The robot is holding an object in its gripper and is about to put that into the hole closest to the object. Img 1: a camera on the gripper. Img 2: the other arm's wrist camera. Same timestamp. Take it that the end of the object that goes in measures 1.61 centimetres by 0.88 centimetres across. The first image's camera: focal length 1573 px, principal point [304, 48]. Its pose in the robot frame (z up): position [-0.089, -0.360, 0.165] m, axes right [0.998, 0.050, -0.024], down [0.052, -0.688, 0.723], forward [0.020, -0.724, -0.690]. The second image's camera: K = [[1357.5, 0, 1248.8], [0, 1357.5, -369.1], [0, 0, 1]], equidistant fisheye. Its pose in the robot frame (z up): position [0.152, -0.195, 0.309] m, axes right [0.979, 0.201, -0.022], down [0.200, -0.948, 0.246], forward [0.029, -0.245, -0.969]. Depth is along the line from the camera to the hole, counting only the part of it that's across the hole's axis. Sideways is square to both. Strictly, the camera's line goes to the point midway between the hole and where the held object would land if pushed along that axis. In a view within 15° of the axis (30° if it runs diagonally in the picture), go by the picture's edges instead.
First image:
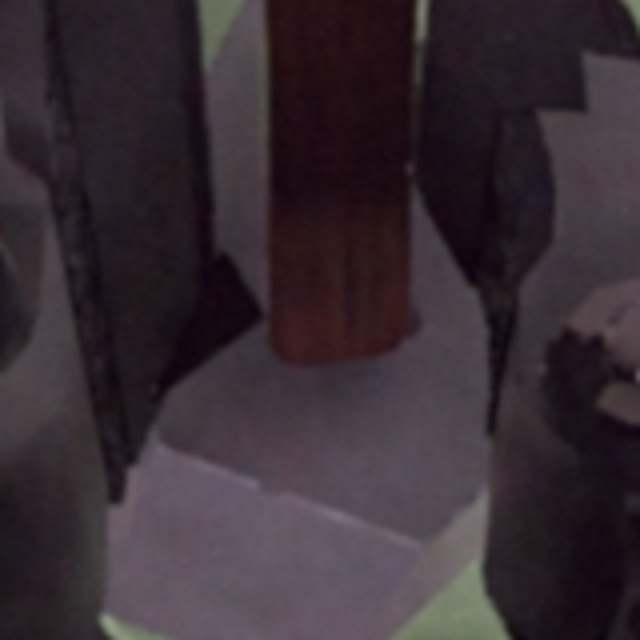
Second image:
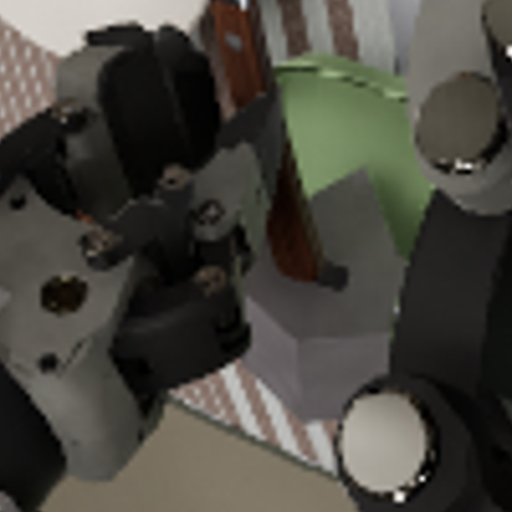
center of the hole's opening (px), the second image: [322, 272]
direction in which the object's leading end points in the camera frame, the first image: [0.01, 0.69, 0.72]
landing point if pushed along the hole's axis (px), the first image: [326, 355]

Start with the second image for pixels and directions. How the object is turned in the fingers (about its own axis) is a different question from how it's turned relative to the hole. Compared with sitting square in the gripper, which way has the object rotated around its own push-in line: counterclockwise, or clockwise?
It has rotated counterclockwise, by 9 degrees.
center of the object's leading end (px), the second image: [303, 273]
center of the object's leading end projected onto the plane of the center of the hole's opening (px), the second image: [303, 282]
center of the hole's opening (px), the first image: [347, 306]
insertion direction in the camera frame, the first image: [-0.23, 0.67, 0.71]

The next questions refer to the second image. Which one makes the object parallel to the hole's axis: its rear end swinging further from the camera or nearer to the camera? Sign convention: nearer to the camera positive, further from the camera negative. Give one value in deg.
8

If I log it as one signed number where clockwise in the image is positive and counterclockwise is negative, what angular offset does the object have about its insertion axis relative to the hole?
7°

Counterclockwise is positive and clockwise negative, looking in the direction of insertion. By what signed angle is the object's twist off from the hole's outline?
-7°

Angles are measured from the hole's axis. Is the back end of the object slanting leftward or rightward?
It slants leftward.

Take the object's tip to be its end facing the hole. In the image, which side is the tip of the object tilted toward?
Right

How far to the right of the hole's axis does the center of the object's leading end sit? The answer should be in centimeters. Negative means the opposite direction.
-0.61

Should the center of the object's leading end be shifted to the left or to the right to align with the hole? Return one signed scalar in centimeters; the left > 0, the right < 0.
-0.61
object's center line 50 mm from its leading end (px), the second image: [268, 145]
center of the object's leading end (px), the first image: [335, 335]
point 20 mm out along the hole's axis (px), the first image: [392, 207]
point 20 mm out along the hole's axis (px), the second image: [320, 230]

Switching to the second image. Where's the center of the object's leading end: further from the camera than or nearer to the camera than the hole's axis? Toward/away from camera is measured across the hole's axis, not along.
nearer
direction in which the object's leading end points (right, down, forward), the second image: [-0.14, 0.96, 0.24]
